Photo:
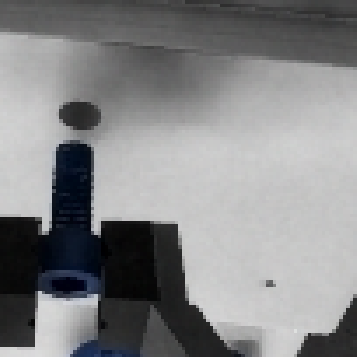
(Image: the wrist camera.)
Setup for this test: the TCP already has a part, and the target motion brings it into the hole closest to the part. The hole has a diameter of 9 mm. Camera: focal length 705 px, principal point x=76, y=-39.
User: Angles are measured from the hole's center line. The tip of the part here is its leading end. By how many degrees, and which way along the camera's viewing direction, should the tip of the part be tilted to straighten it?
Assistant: 4° away from the camera
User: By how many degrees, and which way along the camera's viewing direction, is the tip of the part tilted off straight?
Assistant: 4° toward the camera
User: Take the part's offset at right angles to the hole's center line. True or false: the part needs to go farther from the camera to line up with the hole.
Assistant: False
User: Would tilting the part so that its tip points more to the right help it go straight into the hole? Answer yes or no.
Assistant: yes
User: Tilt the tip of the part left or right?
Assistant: Right
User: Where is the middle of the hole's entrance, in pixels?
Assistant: x=80, y=115
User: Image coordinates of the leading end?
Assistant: x=74, y=150
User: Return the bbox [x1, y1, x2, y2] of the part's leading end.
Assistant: [55, 139, 94, 160]
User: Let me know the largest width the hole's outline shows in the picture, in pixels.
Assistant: 42
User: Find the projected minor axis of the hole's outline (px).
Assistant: 28
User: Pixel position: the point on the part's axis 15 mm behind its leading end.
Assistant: x=71, y=216
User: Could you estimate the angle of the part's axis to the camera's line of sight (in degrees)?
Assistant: 58
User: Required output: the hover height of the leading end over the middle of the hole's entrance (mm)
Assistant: 3.9
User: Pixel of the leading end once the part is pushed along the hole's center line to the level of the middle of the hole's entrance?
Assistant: x=76, y=135
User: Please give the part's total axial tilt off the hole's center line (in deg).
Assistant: 6
